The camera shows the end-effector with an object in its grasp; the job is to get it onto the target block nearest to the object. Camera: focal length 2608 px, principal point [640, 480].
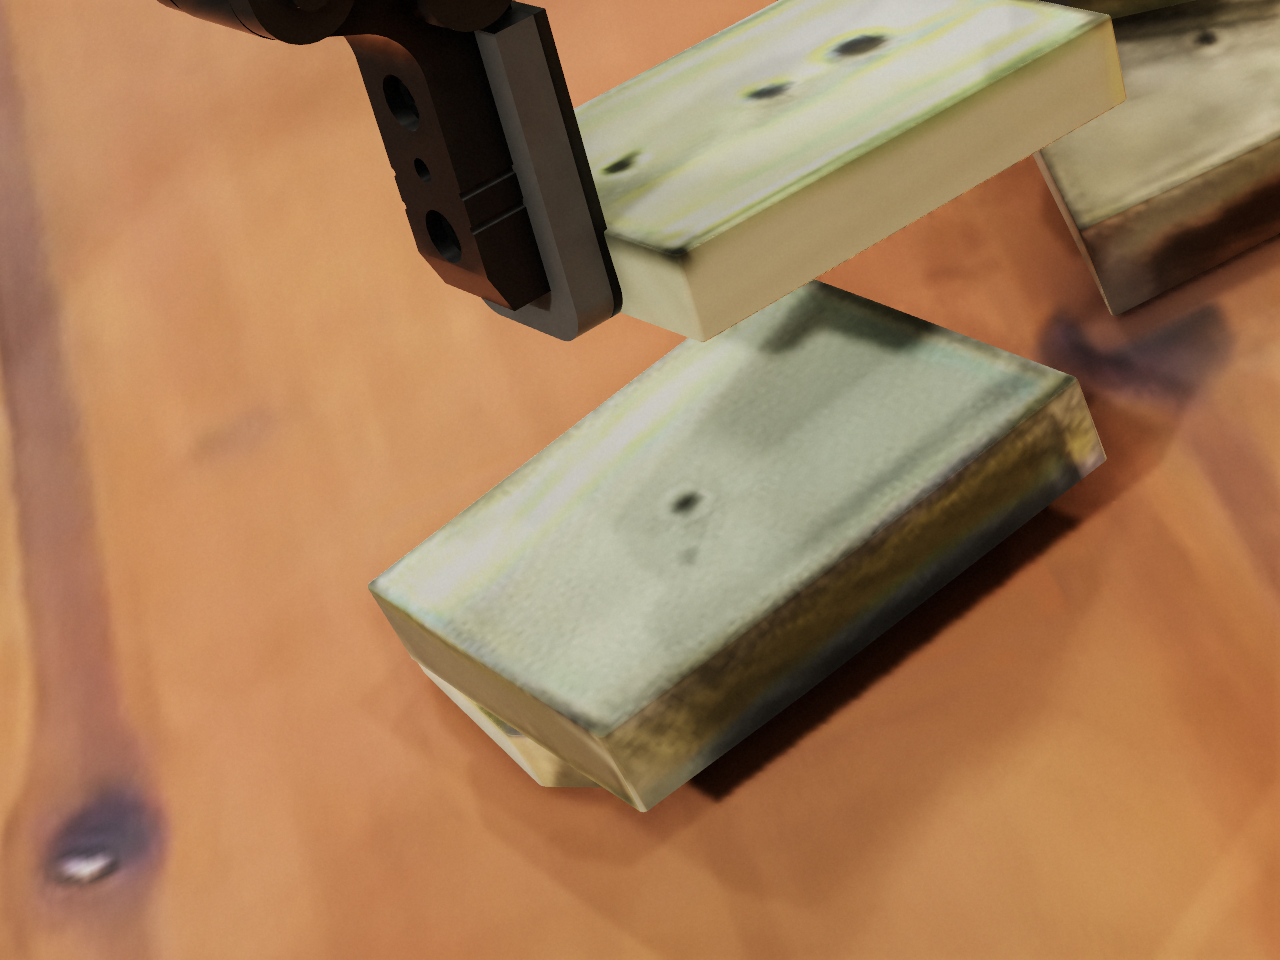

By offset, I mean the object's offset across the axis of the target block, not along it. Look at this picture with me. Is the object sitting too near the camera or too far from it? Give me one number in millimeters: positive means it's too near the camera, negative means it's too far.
-19 mm
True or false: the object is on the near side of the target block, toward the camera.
False
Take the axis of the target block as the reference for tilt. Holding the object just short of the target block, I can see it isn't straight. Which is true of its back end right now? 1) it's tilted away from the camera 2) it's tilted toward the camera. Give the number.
1
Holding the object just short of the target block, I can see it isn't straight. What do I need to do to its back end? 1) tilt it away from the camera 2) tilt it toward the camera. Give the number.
2
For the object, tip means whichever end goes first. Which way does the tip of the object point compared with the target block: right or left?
Left
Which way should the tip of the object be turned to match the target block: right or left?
Right
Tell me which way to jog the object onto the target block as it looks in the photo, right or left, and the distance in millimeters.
Left, 24 millimeters
